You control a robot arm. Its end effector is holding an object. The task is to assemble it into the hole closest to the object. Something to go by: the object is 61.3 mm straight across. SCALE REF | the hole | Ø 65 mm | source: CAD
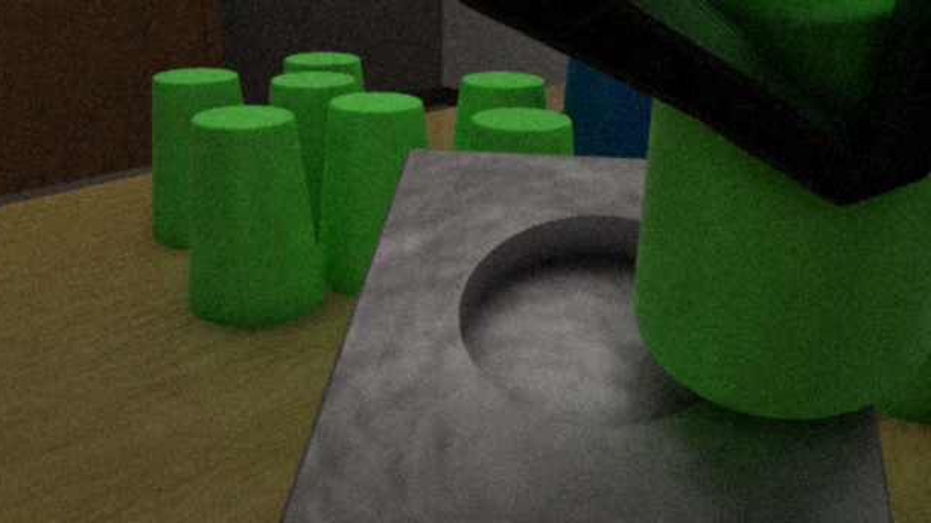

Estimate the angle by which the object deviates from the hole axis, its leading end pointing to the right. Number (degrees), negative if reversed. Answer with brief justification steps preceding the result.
Leading end at [778, 296]
50 mm back along its center line: [798, 118]
If it were straight, that would be at [827, 103]
The difference has a component of 28.8 px to the left
At about 6.07 px/mm, that's 28.8 / 6.07 = 4.7 mm
Its rear end leans asin(4.7 / 50) = 5° that way, so its leading end points to the right
=> 5
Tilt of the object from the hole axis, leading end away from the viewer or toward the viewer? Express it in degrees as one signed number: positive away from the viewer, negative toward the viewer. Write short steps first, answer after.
If it were straight, the object would be seen about 45° from end-on
It's seen about 39° from end-on
Its rear end leans 45 - 39 = 6° toward the viewer, so its leading end points away from the viewer
=> 6
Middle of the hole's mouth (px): [598, 309]
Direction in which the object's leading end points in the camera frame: [0.20, 0.64, 0.74]
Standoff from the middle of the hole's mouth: 9.6 mm
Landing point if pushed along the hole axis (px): [770, 325]
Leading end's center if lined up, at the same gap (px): [599, 280]
